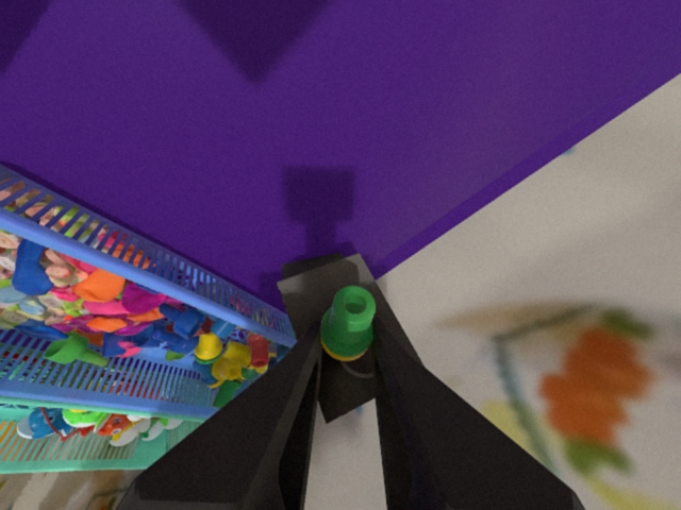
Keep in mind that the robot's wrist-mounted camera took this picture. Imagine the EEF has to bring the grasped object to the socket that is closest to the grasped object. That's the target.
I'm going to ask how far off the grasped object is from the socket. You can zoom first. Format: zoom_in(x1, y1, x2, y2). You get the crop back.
zoom_in(250, 250, 410, 410)
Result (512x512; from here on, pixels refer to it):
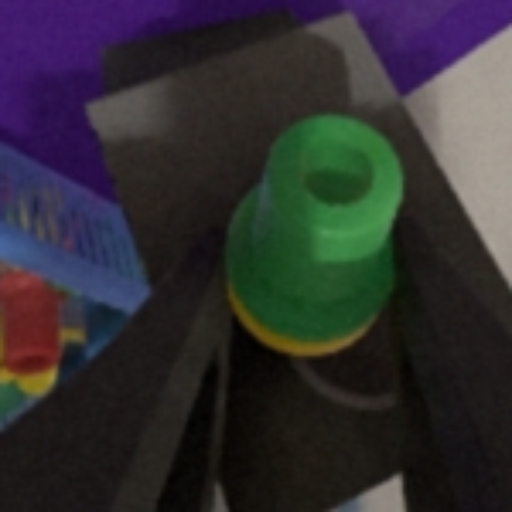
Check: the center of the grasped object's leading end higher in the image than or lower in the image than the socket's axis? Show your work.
Leading end at [305, 273], socket at [367, 309]
Gap along the axis ≈ 6.7 mm
Pushed straight in, it lands at [302, 286]
Its miss has a component of 22.1 px toward the top of the picture
Scale that way ≈ 6.97 px/mm
Offset = 22.1 / 6.97 = 3.2 mm
=> Higher
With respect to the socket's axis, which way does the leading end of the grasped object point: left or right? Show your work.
Leading end at [305, 273]
30 mm back along its center line: [333, 176]
If it were straight, that would be at [325, 199]
The difference has a component of 9.5 px right
At about 9.01 px/mm, that's 9.5 / 9.01 = 1.1 mm
Its tail end leans asin(1.1 / 30) = 2° that way, so its leading end points left
=> Left
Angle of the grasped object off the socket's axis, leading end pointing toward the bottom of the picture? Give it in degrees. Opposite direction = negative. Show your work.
Leading end at [305, 273]
30 mm back along its center line: [333, 176]
If it were straight, that would be at [325, 199]
The difference has a component of 23.4 px toward the top of the picture
At about 8.59 px/mm, that's 23.4 / 8.59 = 2.7 mm
Its tail end leans asin(2.7 / 30) = 5° that way, so its leading end points toward the bottom of the picture
=> +5
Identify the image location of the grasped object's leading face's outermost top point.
[303, 199]
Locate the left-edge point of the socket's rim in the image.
[286, 308]
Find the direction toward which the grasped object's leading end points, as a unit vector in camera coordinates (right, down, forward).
[-0.09, 0.61, 0.78]
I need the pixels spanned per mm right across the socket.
6.8
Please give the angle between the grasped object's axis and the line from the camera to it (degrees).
21°
